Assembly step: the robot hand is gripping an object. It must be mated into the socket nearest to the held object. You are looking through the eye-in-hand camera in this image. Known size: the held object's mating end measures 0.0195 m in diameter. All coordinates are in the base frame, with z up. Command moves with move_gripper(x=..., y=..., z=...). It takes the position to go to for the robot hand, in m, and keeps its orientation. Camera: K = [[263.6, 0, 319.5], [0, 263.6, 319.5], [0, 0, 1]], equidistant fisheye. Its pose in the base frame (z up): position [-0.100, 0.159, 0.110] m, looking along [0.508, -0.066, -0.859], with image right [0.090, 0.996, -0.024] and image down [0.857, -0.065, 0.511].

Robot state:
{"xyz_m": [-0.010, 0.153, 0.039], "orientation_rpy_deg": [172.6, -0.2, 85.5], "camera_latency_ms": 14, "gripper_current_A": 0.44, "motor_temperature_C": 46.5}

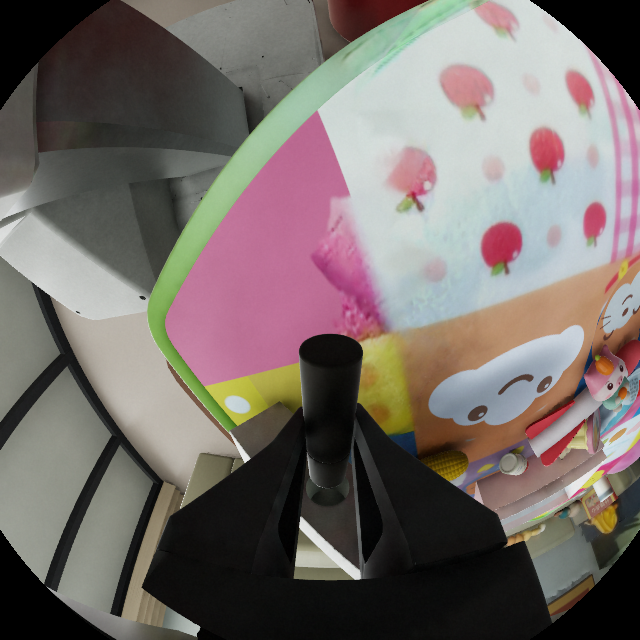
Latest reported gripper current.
0.44 A
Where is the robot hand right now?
[-0.010, 0.153, 0.039]
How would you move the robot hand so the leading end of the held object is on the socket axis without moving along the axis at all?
move_gripper(x=-0.010, y=0.153, z=0.039)
